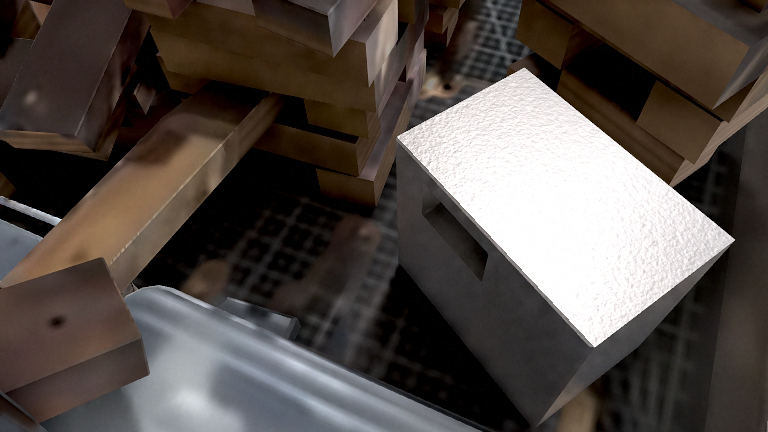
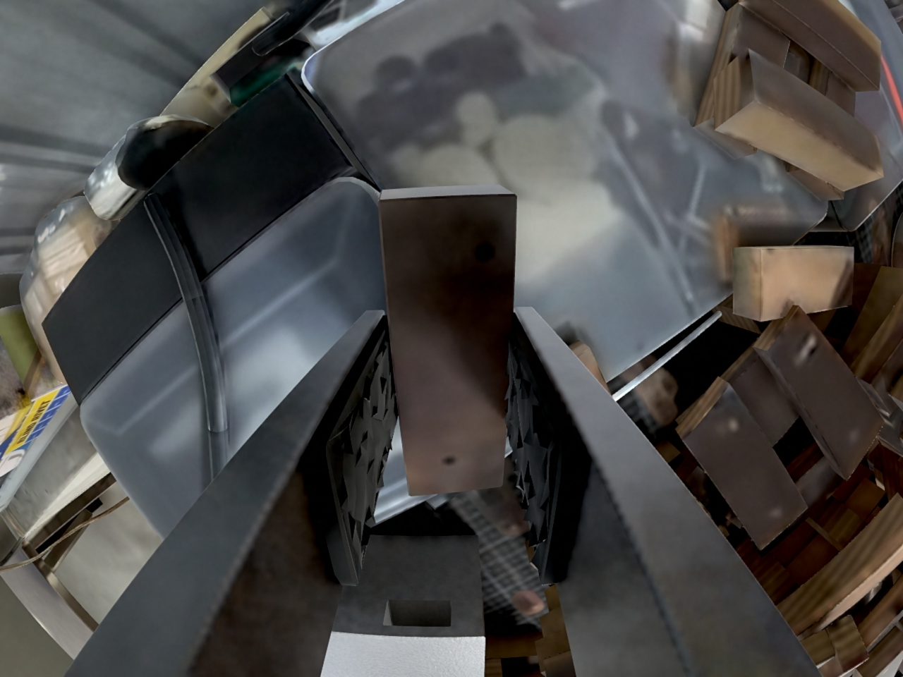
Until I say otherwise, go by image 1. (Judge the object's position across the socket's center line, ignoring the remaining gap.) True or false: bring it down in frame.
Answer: True

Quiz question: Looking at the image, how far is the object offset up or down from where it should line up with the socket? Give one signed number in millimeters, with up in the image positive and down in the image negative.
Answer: +20 mm

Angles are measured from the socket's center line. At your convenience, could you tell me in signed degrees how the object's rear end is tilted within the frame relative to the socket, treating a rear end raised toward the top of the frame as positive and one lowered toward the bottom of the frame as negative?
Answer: +8°

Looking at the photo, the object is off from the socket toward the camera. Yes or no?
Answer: Yes

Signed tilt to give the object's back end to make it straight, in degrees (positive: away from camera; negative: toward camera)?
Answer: +14°
